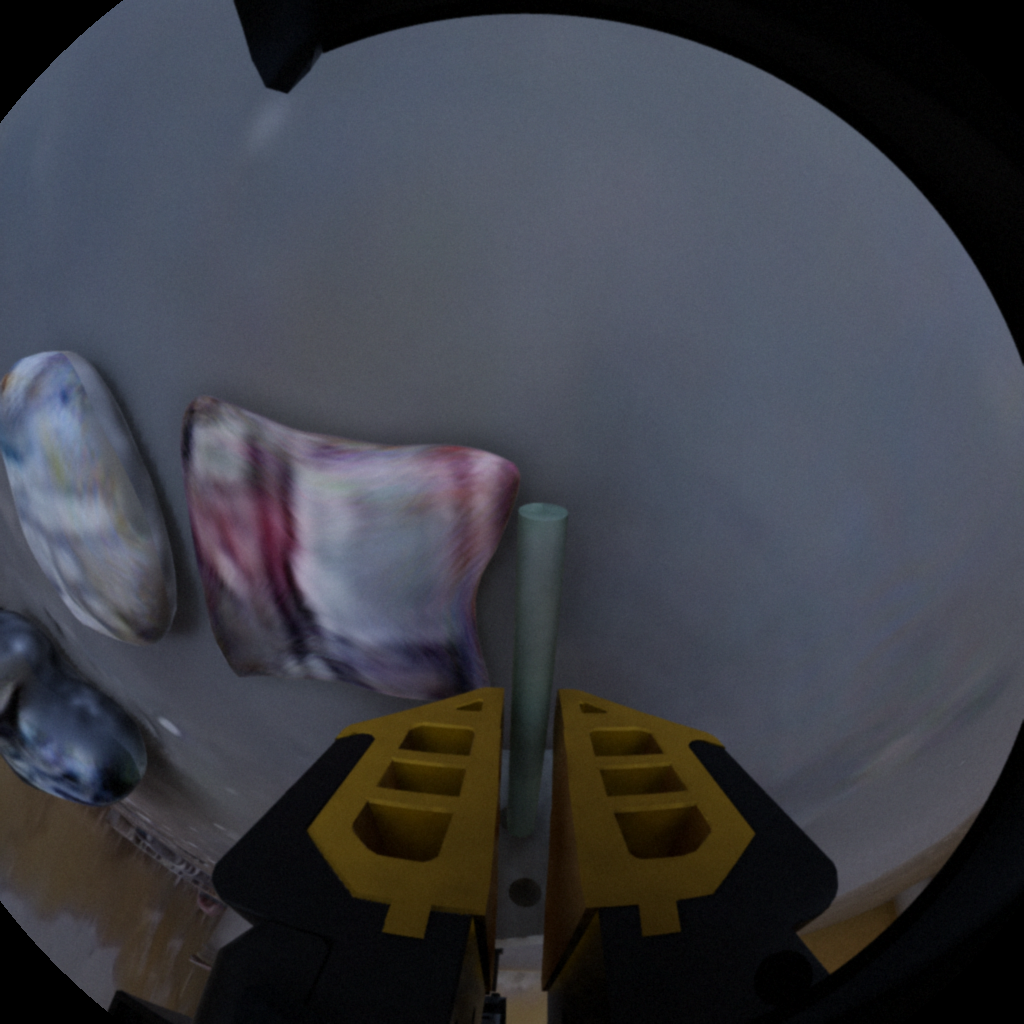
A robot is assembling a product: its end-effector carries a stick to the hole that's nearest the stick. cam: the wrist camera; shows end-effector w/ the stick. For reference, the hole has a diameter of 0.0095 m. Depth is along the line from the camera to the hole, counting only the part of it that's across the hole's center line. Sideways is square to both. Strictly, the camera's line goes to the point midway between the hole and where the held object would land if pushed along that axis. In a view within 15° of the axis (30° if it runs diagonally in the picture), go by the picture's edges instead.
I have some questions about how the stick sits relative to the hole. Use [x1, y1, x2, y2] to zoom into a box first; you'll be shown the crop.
[470, 760, 620, 910]
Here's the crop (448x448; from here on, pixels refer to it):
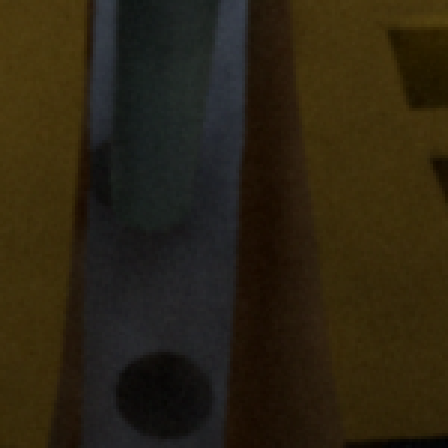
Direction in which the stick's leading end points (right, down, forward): [-0.03, 0.93, 0.36]
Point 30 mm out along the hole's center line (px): x=212, y=57
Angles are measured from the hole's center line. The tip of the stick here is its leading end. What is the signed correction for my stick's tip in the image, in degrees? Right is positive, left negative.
-14°
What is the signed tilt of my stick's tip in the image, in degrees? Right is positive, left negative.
14°
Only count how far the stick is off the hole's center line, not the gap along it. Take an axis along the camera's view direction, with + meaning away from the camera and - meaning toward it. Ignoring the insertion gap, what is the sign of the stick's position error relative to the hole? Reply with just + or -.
-
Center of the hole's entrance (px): x=129, y=175
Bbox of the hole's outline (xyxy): [83, 136, 174, 215]
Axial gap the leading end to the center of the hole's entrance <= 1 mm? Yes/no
No
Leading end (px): x=151, y=196
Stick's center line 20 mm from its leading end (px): x=160, y=92
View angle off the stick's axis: 28 degrees
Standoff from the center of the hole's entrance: 9.6 mm
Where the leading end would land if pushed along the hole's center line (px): x=127, y=226
